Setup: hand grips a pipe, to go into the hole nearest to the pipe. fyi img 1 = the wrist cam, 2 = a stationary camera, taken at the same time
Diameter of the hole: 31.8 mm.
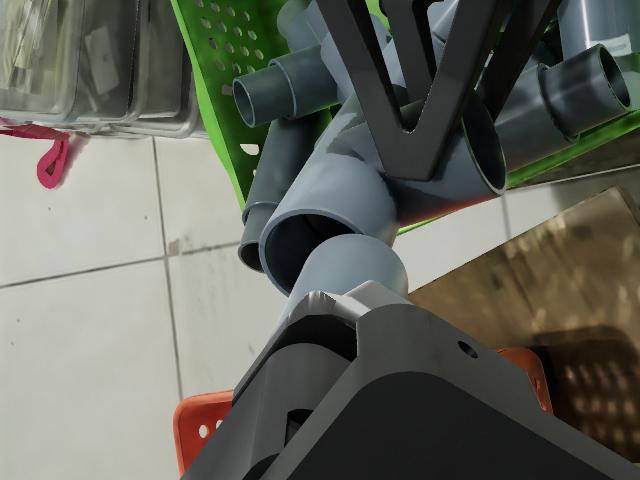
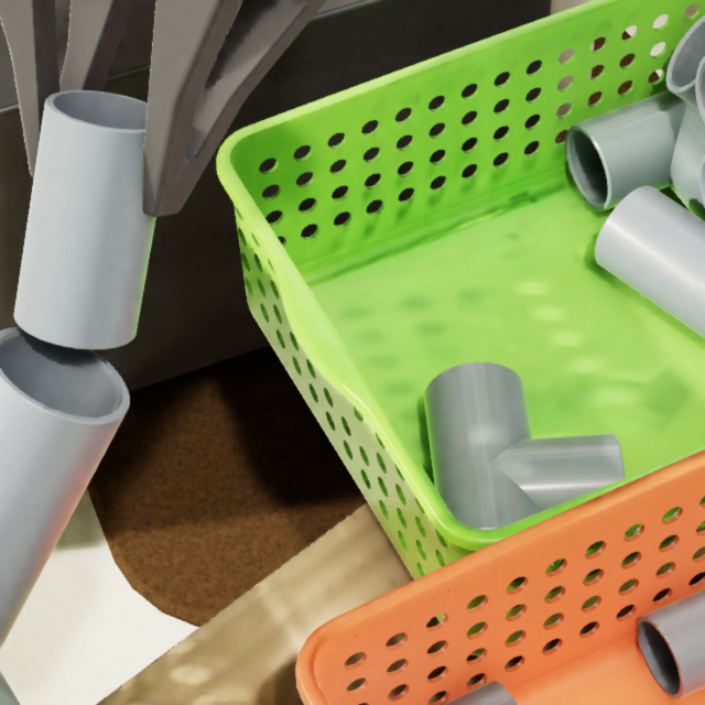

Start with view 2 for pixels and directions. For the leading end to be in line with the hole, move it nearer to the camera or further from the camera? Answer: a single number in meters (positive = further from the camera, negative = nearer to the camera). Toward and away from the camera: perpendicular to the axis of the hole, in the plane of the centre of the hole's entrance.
-0.013
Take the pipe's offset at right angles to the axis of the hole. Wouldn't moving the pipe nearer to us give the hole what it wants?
Yes
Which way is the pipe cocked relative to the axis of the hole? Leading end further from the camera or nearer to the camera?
Nearer
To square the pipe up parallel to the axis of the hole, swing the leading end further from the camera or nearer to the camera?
Further
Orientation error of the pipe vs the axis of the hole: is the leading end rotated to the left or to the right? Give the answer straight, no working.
Right
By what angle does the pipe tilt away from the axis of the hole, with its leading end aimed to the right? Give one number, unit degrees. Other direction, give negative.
16
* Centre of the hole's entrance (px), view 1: (318, 262)
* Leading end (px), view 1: (354, 284)
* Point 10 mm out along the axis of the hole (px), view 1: (308, 282)
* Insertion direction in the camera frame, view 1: [0.28, -0.54, 0.79]
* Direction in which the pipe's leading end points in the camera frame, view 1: [0.15, -0.33, 0.93]
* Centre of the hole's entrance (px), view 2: (59, 373)
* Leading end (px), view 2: (75, 324)
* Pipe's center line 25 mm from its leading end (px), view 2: (90, 231)
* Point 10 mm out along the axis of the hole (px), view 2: (75, 341)
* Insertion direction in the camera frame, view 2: [-0.46, 0.78, 0.43]
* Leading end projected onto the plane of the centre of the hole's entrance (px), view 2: (64, 346)
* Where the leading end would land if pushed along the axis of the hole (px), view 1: (360, 269)
